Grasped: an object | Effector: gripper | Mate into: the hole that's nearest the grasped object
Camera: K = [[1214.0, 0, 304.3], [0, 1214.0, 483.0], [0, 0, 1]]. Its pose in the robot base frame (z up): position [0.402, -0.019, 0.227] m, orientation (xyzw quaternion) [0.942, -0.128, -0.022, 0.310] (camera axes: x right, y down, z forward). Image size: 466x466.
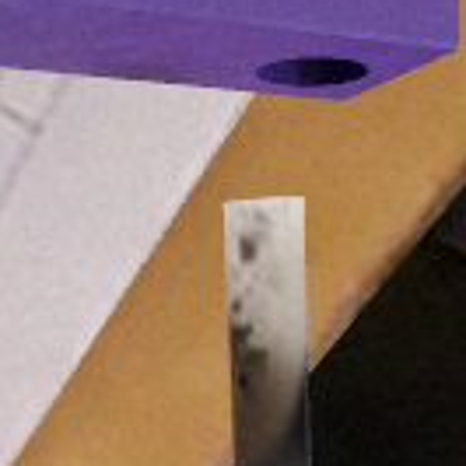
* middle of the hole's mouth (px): (312, 72)
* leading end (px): (263, 198)
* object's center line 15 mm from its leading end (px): (267, 334)
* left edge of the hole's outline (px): (254, 73)
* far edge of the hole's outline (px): (311, 86)
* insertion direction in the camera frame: [-0.02, -1.00, -0.08]
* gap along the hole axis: 14.1 mm
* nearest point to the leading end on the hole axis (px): (315, 200)
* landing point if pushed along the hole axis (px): (259, 69)
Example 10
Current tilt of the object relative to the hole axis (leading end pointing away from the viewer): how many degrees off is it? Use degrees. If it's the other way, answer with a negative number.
-5
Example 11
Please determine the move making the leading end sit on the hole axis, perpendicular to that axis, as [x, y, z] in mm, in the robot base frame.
[5.4, -2.4, -1.7]
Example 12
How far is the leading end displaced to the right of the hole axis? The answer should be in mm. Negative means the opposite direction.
-5.8
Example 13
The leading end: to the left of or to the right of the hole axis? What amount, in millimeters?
5.8 mm left
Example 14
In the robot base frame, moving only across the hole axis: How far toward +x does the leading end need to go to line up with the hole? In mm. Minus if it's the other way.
5.4
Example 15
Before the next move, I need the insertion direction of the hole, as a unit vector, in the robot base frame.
[0.21, 0.83, -0.52]
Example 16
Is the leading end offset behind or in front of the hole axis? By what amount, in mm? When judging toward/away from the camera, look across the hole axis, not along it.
2.1 mm in front
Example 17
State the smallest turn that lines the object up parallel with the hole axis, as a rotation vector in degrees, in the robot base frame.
[-5, 1, 0]
